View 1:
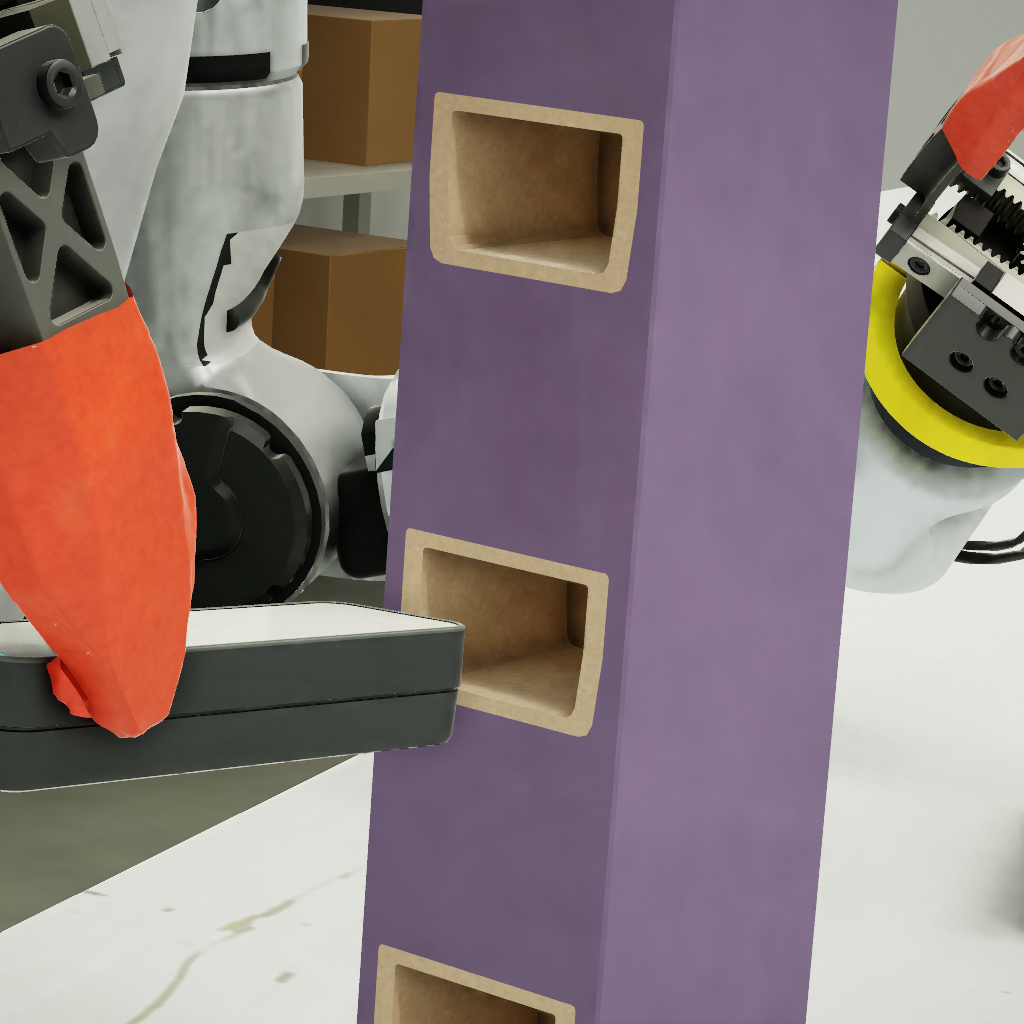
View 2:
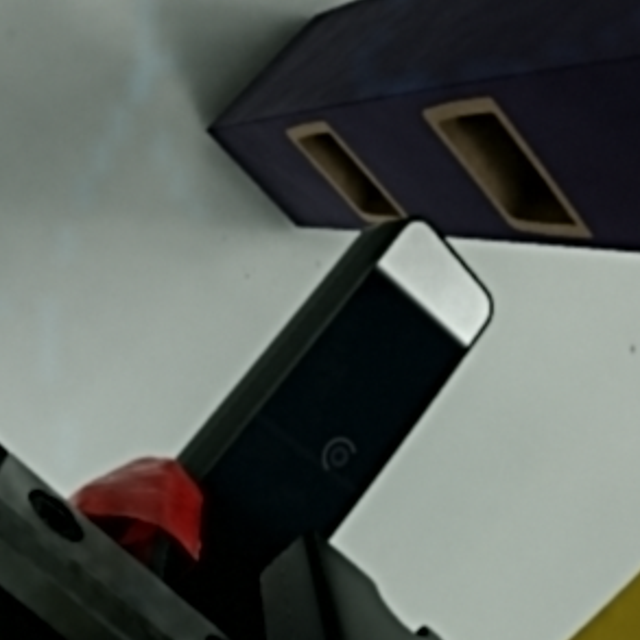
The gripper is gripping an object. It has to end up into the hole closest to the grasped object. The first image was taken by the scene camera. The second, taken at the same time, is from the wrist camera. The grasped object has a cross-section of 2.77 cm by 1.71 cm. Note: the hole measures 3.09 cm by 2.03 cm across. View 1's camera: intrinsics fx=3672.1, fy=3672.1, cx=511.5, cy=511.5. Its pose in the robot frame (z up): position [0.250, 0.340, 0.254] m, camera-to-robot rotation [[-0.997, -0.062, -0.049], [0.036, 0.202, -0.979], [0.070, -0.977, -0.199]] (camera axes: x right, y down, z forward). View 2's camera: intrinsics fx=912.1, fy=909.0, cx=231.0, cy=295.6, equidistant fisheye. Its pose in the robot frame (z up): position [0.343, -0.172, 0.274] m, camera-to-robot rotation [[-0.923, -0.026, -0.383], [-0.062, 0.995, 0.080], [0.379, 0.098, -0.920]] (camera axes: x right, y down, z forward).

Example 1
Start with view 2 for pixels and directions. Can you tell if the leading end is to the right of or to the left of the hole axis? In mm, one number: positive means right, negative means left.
-0.1

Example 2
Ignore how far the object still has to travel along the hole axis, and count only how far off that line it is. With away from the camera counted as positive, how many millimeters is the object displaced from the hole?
2.1 mm

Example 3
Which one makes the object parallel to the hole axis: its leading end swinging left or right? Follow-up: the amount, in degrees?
1° right

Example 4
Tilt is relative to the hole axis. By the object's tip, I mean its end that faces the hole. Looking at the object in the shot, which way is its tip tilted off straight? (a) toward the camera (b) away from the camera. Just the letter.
b

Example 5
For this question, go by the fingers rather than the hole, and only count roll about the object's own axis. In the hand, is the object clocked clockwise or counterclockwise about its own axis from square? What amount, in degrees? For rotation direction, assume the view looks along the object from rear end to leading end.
10° clockwise

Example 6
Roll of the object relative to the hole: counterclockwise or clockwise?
counterclockwise

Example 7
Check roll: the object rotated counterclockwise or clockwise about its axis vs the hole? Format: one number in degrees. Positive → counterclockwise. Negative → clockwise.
4
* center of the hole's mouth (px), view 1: (499, 632)
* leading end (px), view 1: (401, 670)
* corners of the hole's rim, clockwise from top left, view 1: (423, 546), (588, 585), (578, 721), (414, 678)
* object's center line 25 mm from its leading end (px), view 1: (282, 680)
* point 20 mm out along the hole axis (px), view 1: (413, 652)
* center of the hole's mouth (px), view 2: (504, 171)
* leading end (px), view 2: (436, 258)
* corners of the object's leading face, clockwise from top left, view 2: (374, 217), (422, 209), (498, 300), (447, 301)
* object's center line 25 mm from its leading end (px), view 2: (363, 354)
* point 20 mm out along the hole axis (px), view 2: (449, 242)
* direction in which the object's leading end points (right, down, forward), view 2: [0.62, -0.73, 0.28]
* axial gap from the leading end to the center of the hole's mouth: 23.7 mm
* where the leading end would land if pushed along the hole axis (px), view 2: (501, 174)
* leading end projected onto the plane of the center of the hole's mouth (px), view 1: (503, 646)
